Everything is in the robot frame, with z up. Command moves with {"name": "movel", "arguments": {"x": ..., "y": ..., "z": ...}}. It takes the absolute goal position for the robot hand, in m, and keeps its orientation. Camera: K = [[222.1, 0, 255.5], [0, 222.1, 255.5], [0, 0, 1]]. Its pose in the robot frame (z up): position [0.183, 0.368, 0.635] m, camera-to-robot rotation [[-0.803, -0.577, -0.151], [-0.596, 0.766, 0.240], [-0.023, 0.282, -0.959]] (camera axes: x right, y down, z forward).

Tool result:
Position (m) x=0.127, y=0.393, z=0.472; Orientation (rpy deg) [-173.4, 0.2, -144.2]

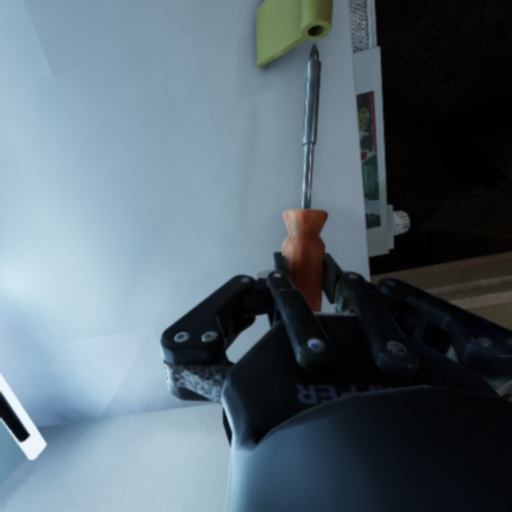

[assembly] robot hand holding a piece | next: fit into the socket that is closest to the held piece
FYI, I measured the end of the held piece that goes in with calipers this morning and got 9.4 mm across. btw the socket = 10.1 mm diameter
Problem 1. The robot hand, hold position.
{"name": "movel", "arguments": {"x": 0.127, "y": 0.393, "z": 0.472}}
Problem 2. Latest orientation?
[-173.4, 0.2, -144.2]
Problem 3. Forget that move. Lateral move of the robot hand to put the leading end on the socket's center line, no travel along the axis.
{"name": "movel", "arguments": {"x": 0.127, "y": 0.393, "z": 0.472}}
